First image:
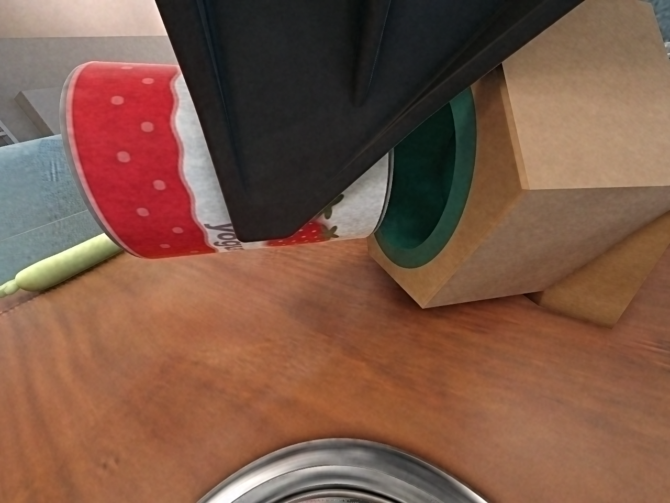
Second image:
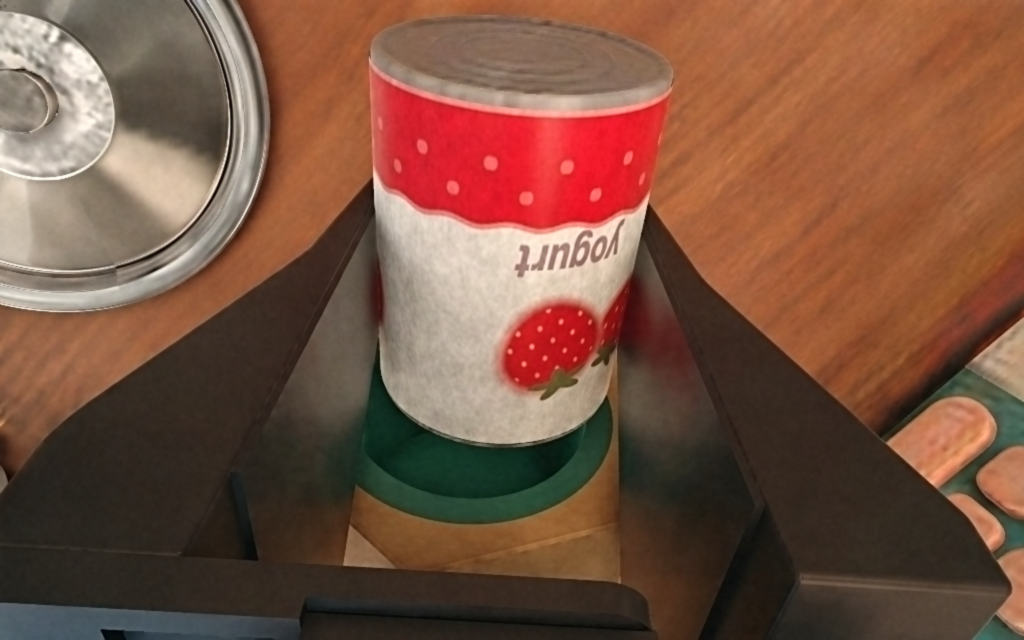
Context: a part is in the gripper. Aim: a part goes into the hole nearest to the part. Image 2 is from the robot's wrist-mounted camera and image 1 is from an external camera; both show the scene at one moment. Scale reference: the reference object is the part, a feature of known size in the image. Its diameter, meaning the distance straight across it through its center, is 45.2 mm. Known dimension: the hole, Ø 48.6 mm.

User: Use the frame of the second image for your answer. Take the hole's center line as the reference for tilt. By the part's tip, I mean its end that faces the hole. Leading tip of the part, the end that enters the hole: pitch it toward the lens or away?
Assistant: Away

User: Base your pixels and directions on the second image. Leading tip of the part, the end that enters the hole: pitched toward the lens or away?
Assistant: Toward the lens

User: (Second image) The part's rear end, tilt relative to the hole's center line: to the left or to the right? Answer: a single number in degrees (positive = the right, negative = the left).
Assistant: -0.2

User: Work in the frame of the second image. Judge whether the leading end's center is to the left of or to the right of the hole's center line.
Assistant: right

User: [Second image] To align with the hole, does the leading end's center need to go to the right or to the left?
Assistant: left
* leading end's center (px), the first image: [361, 164]
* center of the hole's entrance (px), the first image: [399, 170]
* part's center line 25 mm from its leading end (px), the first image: [278, 167]
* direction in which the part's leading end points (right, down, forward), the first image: [0.97, -0.11, 0.21]
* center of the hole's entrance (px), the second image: [470, 404]
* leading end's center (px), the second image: [495, 367]
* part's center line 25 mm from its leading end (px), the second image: [505, 259]
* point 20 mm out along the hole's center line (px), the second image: [475, 329]
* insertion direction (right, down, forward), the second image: [-0.08, 0.79, 0.60]
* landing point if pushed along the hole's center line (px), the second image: [492, 406]
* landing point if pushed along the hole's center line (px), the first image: [393, 164]

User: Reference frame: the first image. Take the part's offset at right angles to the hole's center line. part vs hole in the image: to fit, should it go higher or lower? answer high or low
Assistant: low

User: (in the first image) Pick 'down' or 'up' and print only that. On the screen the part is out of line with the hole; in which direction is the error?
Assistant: up

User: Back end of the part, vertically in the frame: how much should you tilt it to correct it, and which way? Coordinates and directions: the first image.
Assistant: 1.9°, up

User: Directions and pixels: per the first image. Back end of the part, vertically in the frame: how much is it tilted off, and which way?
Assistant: 1.9°, down
